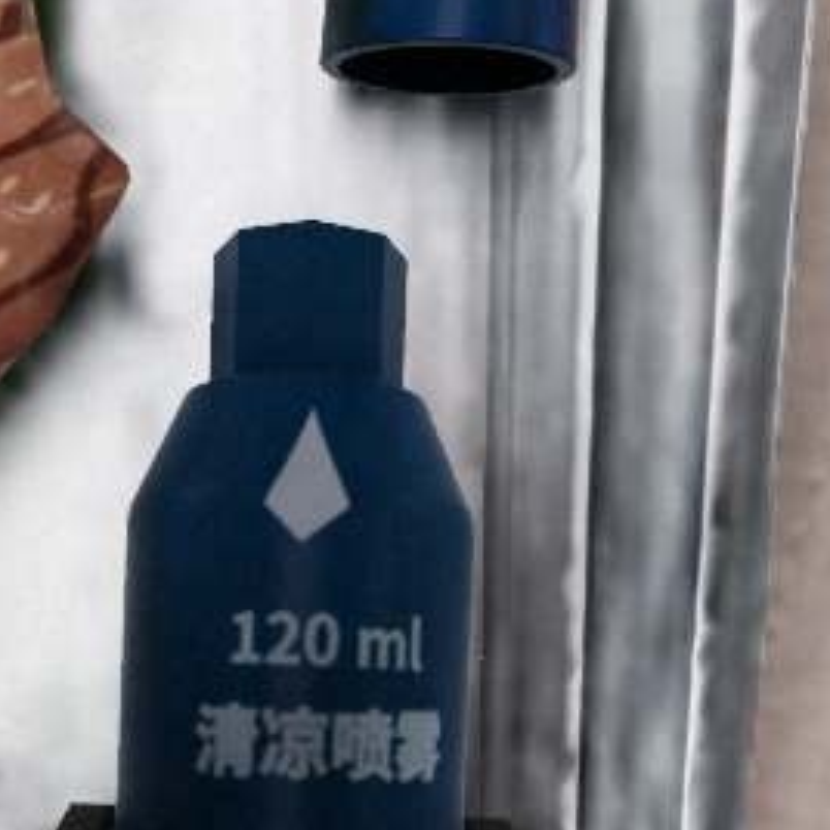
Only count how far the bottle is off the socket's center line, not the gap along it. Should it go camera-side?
Yes.
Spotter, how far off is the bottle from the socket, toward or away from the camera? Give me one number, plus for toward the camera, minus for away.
-2.5 mm
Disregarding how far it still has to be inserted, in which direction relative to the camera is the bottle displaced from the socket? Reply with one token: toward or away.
away
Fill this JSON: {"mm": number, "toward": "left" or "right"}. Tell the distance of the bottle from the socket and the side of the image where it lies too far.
{"mm": 14.7, "toward": "left"}
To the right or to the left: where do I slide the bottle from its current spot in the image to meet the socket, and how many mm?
To the right, 14.7 mm
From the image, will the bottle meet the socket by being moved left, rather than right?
No
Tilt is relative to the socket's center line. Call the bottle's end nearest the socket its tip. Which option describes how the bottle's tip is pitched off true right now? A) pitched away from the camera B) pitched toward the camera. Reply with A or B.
A
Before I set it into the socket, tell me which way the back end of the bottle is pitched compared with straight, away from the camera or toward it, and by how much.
Toward the camera by 16°
